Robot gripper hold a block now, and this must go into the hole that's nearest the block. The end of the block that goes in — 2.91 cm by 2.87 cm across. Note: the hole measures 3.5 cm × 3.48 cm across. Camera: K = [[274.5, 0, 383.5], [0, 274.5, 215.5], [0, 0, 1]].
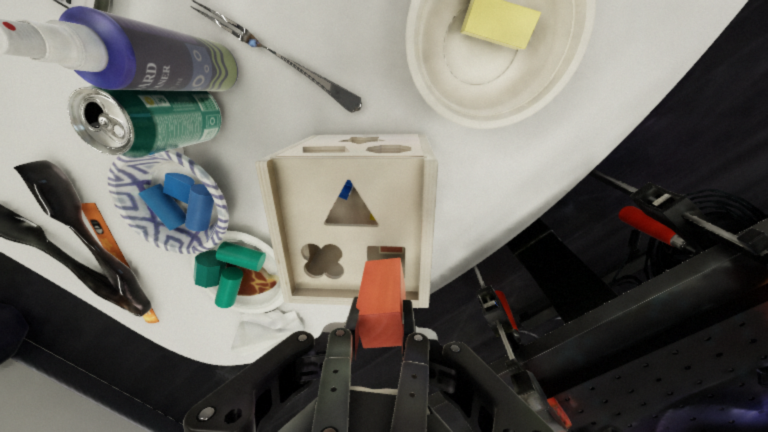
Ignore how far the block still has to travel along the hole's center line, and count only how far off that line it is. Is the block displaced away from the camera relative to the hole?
No
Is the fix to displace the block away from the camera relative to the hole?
Yes
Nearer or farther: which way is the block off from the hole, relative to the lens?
Nearer
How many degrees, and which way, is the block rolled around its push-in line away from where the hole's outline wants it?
9° counterclockwise.
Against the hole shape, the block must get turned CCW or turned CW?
CW
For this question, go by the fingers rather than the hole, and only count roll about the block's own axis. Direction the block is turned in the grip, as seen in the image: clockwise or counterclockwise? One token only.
counterclockwise
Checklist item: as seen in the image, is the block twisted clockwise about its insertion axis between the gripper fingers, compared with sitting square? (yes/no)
No
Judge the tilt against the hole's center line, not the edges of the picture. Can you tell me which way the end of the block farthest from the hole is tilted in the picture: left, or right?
Right
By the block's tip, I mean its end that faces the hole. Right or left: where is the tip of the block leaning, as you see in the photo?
left
